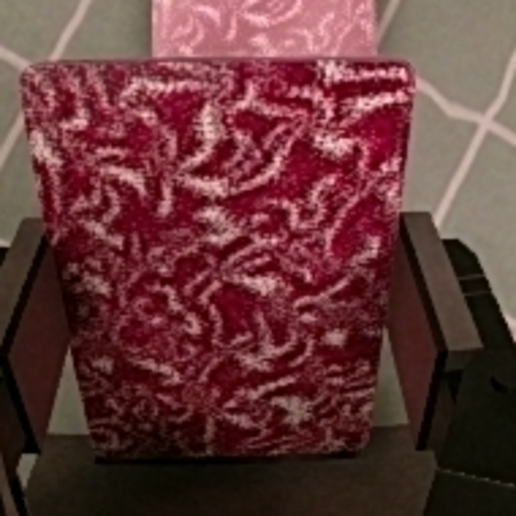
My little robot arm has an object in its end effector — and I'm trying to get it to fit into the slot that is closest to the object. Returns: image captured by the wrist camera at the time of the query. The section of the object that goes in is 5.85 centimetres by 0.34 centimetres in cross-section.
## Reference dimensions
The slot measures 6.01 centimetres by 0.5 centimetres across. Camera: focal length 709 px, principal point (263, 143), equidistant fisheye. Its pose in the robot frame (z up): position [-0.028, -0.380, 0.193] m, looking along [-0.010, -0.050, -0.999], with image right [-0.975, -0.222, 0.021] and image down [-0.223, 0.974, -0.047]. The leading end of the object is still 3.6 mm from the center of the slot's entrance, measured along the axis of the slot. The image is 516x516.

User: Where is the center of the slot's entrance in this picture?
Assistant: (231, 457)
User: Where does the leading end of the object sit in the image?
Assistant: (232, 453)
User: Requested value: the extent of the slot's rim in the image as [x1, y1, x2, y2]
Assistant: [93, 446, 366, 465]
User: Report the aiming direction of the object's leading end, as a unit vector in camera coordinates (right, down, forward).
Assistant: [0.00, 0.88, 0.47]
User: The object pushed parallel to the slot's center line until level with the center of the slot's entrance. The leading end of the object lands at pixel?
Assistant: (233, 466)
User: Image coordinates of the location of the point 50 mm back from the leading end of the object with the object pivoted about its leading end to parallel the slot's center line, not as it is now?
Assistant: (225, 235)
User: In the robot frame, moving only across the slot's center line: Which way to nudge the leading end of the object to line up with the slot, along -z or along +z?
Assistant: -z
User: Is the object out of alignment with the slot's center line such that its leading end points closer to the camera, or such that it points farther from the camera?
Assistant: farther
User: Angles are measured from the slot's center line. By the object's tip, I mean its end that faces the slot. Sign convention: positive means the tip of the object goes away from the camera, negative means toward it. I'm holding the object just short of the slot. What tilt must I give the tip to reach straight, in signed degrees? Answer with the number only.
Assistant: -15.0
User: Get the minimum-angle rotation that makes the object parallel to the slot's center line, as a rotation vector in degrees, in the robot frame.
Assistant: [15, 4, 0]
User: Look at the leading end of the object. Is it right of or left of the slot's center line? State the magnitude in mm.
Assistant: 0 mm
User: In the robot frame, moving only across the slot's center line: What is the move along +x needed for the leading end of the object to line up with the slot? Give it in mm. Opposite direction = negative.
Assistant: 1
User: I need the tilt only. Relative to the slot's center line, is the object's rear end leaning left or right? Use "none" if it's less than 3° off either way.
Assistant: none
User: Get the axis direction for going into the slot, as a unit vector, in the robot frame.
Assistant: [-0.23, 0.94, -0.27]
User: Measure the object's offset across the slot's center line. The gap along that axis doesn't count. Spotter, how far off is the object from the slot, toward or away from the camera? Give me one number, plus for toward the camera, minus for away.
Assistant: +3 mm
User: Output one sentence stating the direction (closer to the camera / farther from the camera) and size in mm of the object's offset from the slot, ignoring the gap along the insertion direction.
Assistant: The object is 3 mm closer to the camera.
